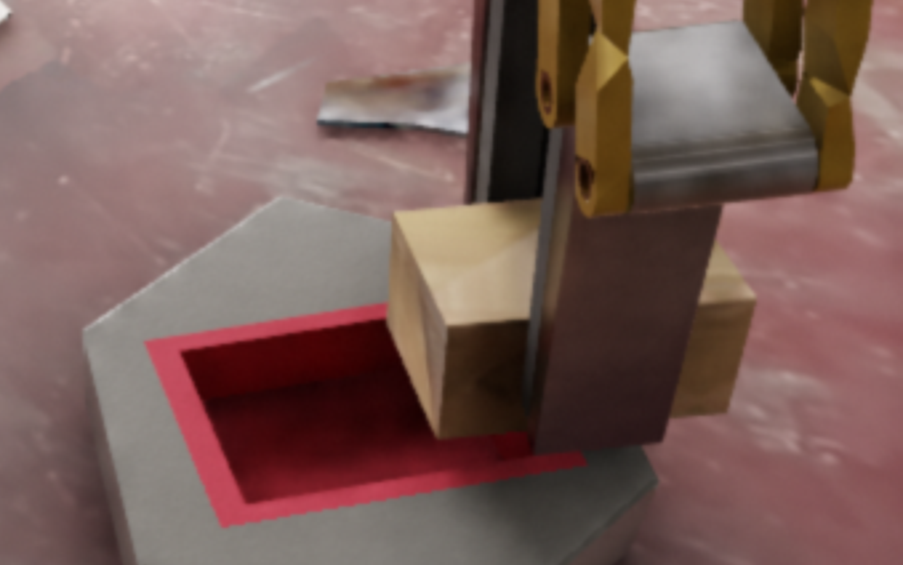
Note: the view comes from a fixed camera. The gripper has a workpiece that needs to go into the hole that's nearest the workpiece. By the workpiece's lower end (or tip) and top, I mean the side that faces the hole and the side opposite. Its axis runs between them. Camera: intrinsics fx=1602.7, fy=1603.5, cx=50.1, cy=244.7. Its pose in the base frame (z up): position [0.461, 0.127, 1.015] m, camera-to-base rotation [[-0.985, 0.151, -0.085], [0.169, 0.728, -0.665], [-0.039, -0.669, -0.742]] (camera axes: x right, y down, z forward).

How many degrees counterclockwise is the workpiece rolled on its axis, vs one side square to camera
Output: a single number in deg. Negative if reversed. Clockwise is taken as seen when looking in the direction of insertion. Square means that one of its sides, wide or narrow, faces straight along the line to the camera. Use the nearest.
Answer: +20
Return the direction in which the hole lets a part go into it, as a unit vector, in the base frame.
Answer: [0.00, 0.00, -1.00]
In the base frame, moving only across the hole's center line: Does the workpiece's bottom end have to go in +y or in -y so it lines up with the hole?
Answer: -y
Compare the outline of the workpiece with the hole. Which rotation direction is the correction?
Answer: Counterclockwise
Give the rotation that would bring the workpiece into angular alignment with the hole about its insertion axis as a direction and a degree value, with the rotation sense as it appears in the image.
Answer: anticlockwise 8 deg
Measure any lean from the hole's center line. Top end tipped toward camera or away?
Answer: away
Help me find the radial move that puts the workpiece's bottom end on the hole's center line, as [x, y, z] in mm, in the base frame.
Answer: [34.1, -4.2, 0.0]
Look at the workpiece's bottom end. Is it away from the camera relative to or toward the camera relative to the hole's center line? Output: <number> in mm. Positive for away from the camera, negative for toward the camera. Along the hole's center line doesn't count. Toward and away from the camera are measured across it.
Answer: +13
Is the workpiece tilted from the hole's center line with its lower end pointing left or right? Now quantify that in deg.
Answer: right, 6 degrees
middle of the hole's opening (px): [357, 400]
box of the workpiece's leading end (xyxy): [386, 300, 726, 439]
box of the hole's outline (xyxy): [179, 307, 547, 502]
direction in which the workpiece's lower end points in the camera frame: [0.10, 0.74, 0.66]
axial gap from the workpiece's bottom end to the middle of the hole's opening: 7 mm
